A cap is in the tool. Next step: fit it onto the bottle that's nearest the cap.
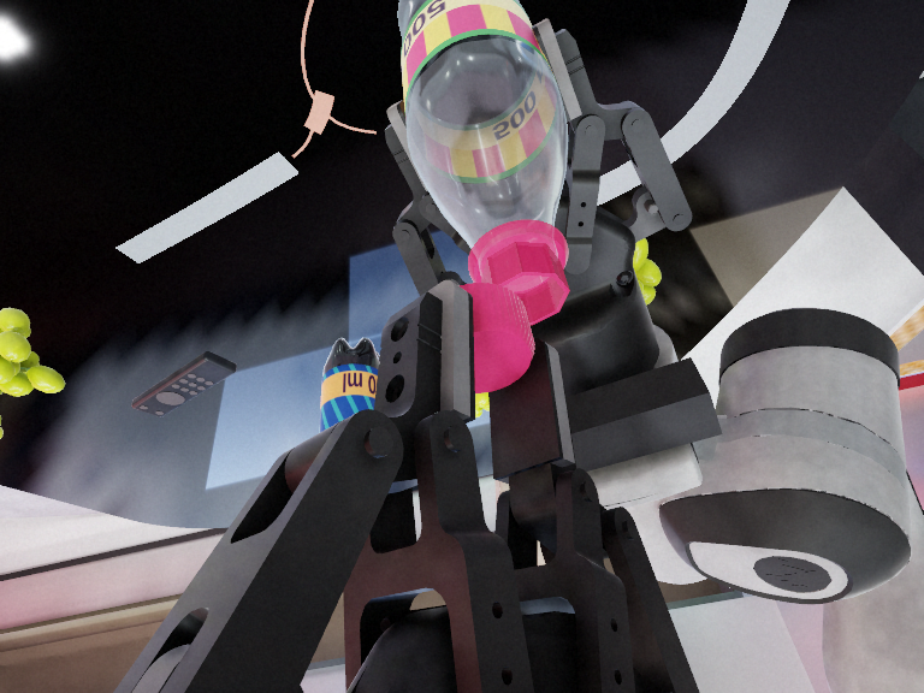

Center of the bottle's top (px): (528,300)
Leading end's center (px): (474,321)
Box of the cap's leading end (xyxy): [421, 282, 525, 354]
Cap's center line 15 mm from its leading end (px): (481,361)
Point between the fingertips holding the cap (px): (481,348)
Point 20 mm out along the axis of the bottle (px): (542,355)
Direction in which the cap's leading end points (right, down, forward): [-0.11, -0.76, 0.64]
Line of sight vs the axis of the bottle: 50.7 degrees
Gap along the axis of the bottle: 5.6 mm
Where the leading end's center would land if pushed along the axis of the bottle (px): (471,306)
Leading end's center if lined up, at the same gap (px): (531,314)
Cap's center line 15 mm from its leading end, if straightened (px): (481,364)

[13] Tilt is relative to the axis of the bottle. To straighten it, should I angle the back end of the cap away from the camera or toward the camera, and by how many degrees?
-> Away from the camera, 4.2 degrees

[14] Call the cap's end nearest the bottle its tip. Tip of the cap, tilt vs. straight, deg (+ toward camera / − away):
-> -4.2°

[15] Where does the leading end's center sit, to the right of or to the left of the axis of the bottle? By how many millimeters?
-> Left, 16.7 mm

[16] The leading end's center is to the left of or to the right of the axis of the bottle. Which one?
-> Left
